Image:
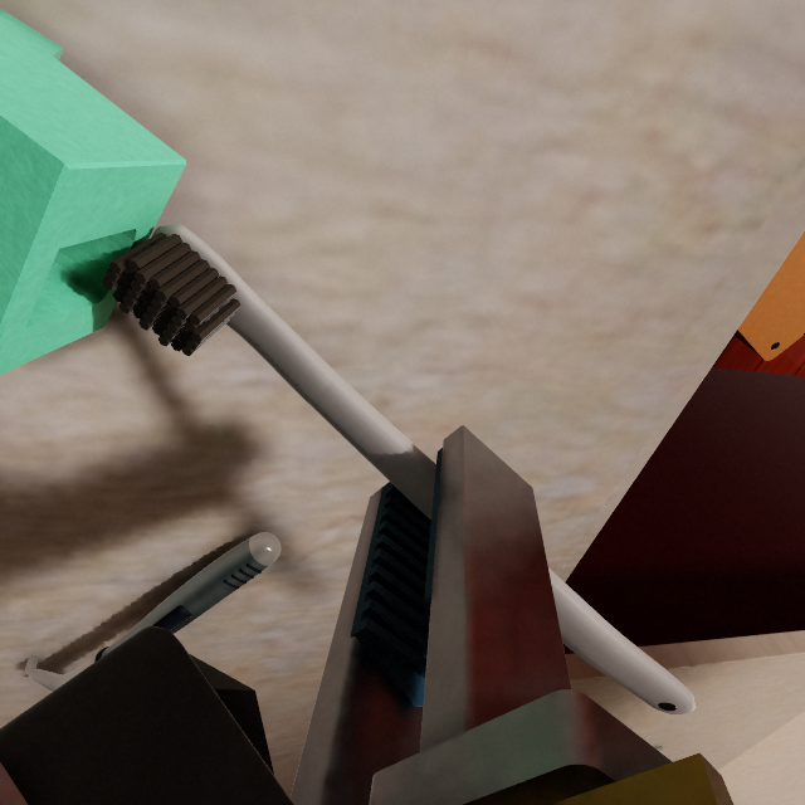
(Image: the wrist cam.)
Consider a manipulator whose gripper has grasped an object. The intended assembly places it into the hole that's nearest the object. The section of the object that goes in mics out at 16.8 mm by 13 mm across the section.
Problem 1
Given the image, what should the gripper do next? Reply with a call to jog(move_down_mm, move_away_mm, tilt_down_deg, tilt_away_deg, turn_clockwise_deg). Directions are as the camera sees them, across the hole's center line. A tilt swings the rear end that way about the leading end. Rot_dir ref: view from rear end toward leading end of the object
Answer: jog(9.0, -4.3, -5, -6, 19)
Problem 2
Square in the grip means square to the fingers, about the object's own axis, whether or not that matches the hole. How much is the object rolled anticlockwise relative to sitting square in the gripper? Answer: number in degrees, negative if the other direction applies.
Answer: +17
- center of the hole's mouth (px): (86, 276)
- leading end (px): (132, 247)
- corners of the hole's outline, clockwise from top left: (60, 245), (141, 227), (105, 299), (23, 331)
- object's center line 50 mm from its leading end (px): (333, 424)
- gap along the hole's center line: 1 mm
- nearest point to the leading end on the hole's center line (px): (91, 280)
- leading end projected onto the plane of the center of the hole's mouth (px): (127, 243)
